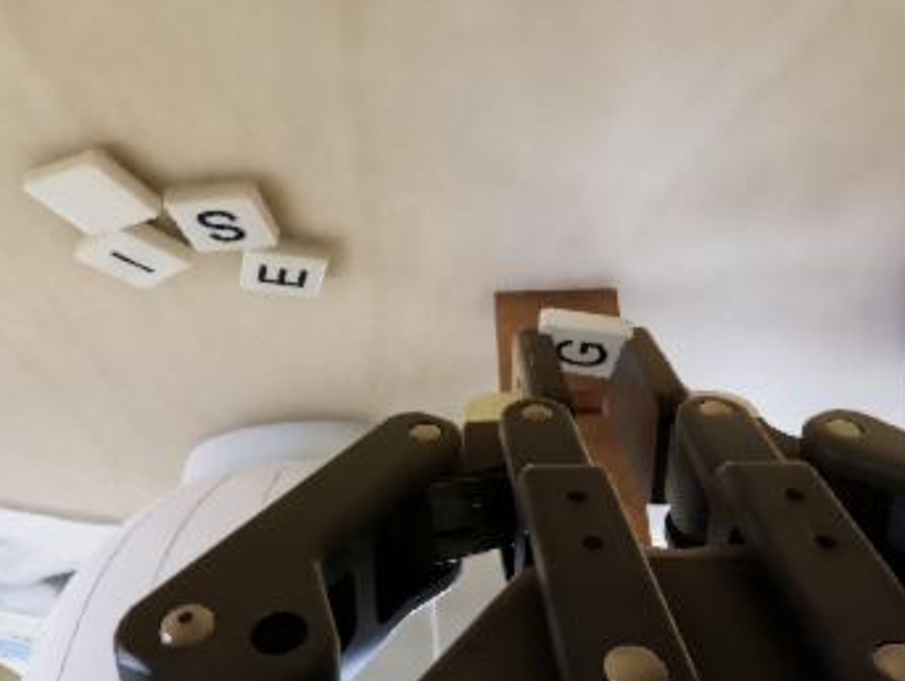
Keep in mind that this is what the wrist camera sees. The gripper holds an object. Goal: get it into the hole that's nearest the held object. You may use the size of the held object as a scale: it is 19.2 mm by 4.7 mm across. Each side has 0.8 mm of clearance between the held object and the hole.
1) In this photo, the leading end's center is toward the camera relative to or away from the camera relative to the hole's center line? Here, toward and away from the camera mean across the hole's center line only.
away

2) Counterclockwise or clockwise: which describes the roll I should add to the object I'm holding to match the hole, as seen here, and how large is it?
Counterclockwise, 11°.

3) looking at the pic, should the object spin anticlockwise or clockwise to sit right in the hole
anticlockwise

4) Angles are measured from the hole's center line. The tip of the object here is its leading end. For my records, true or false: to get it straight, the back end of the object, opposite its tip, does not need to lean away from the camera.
True

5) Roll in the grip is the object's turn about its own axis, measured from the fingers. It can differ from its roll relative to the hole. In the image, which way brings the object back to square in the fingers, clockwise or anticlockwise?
anticlockwise

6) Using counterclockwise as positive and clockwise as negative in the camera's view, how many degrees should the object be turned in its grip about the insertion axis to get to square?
+11°

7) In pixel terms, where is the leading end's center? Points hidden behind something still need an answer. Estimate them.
(576, 366)

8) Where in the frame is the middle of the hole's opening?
(567, 403)

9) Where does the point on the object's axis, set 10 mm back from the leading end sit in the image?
(581, 343)

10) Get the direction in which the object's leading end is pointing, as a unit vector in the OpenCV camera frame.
[0.02, 0.56, 0.83]

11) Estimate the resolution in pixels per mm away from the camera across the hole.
3.8

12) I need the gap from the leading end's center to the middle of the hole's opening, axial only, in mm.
15 mm

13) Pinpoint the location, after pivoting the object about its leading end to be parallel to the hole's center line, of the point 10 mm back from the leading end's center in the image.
(581, 347)

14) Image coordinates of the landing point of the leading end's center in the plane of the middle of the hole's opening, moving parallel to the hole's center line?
(569, 391)

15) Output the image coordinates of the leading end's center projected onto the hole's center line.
(573, 379)
